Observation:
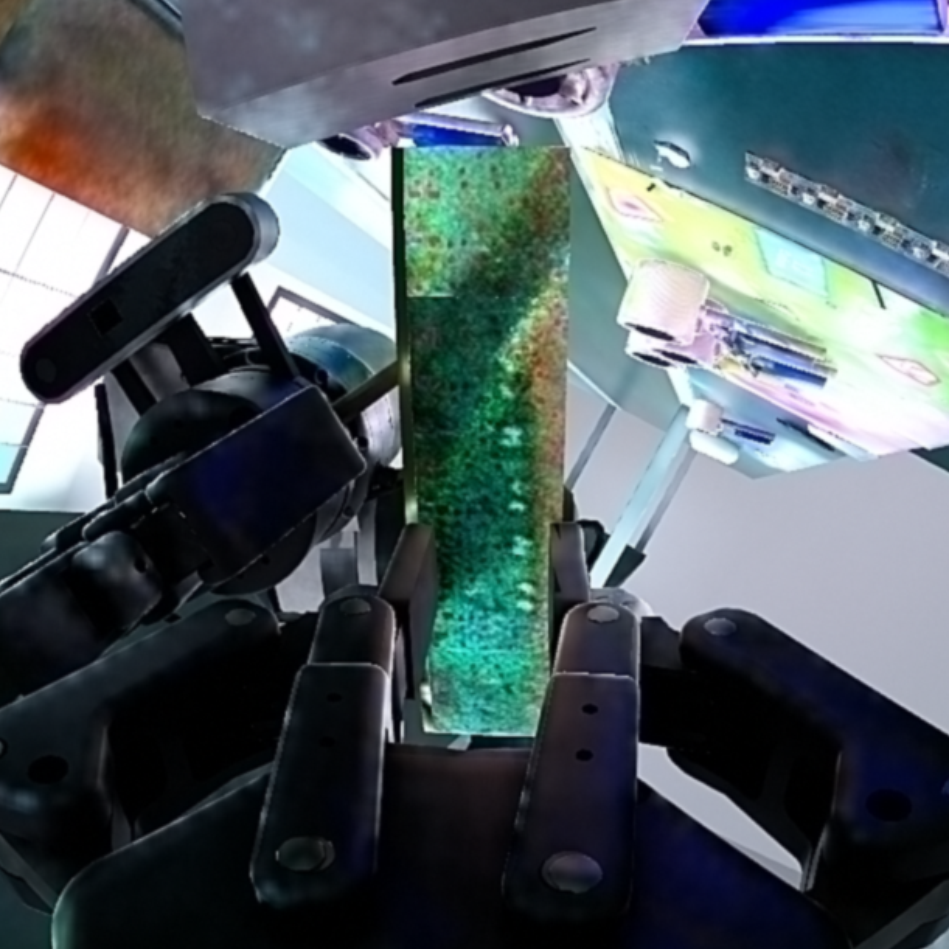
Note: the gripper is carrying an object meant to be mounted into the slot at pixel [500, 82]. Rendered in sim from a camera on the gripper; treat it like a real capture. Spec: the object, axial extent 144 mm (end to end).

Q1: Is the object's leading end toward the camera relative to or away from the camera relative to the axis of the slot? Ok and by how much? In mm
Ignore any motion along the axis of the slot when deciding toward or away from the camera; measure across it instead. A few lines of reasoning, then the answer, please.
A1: Leading end at [479, 146], slot at [500, 82]
Gap along the axis ≈ 11.4 mm
Pushed straight in, it lands at [465, 88]
Its miss has a component of 3.2 px toward the camera
Scale that way ≈ 1.24 px/mm
Offset = 3.2 / 1.24 = 2.6 mm
Answer: toward, 2.6 mm

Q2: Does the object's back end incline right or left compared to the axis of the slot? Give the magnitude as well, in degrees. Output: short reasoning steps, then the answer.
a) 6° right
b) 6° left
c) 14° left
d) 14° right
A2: Leading end at [479, 146]
50 mm back along its center line: [481, 400]
If it were straight, that would be at [543, 406]
The difference has a component of 62.2 px left
At about 5.15 px/mm, that's 62.2 / 5.15 = 12.1 mm
Its back end leans asin(12.1 / 50) = 14° that way, so its leading end points right
Answer: c

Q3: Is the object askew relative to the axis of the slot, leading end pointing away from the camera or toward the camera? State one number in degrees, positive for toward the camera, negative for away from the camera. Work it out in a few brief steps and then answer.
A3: If it were straight, the object would be seen about 81° from end-on
It's seen about 92° from end-on
Its back end leans 92 - 81 = 11° away from the camera, so its leading end points toward the camera
Answer: 11
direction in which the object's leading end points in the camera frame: [0.00, -0.96, -0.28]
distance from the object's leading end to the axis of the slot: 7.3 mm
